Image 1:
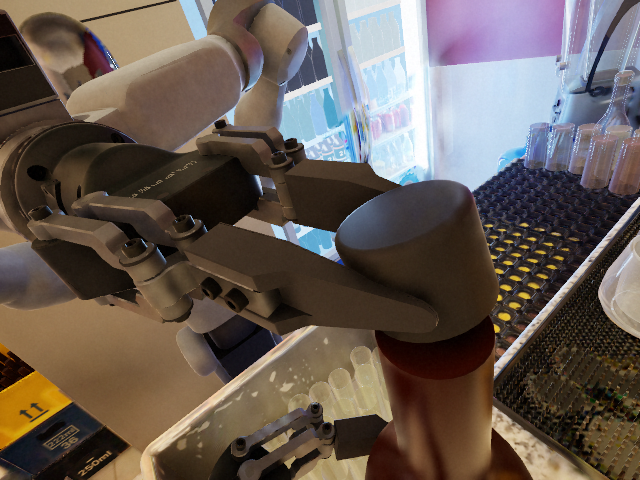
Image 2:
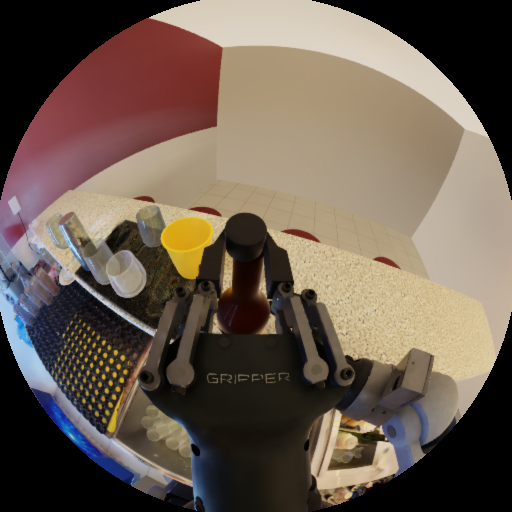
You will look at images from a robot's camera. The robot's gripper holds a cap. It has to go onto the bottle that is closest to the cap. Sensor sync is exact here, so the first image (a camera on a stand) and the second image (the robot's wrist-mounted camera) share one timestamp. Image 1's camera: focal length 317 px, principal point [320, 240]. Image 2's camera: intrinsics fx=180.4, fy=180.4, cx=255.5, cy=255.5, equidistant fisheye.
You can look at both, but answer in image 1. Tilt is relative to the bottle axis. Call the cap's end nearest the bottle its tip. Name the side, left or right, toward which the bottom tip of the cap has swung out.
right

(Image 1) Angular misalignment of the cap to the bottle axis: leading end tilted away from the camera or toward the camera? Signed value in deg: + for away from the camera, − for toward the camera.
-6

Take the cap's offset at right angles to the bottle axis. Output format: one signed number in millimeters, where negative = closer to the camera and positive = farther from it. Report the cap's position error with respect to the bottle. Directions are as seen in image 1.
5.1
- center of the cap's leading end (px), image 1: [429, 293]
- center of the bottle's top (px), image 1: [430, 324]
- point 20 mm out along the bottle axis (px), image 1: [424, 262]
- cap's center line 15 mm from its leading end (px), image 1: [409, 245]
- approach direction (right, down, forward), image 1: [0.25, 0.80, 0.55]
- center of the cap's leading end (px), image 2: [244, 245]
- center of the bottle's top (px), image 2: [249, 248]
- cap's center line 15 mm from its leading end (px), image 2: [245, 234]
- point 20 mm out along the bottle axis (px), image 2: [251, 230]
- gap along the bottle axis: 5.5 mm
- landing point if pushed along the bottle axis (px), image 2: [243, 249]
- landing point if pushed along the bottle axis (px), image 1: [430, 308]
